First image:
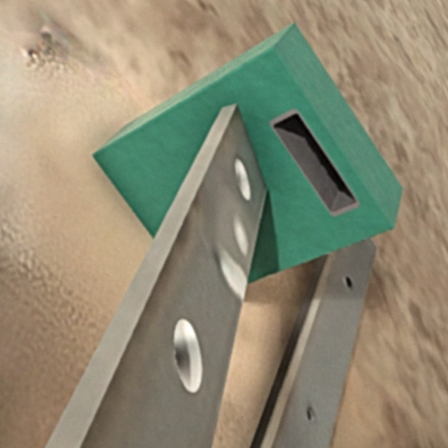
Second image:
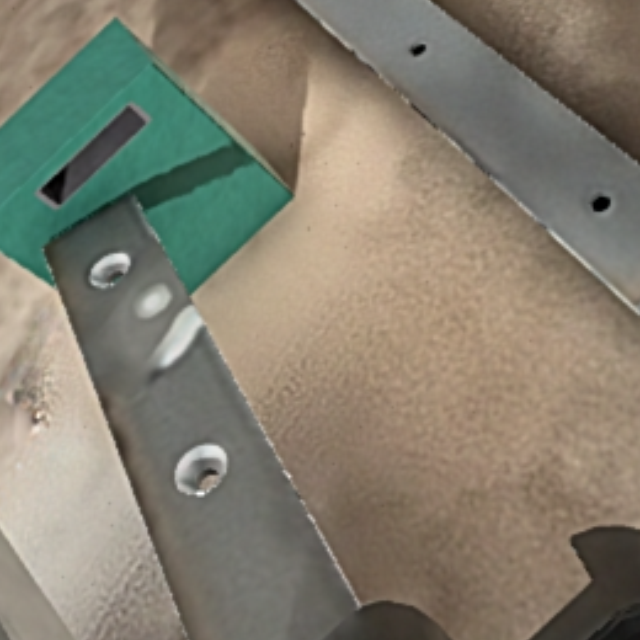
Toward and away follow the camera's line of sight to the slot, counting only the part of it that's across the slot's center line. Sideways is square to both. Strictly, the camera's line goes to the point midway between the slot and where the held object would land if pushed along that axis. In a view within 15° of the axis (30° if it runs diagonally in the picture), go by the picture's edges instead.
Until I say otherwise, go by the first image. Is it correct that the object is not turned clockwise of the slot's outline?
No

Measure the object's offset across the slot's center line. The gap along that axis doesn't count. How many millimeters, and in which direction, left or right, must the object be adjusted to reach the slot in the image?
16.6 mm, right

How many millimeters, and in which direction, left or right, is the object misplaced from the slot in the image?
16.6 mm, left

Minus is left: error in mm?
-16.6 mm

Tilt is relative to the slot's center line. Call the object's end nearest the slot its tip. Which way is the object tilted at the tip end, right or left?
Left

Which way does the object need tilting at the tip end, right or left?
Right

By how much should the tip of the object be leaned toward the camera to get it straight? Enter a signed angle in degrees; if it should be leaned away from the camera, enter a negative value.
11.9°
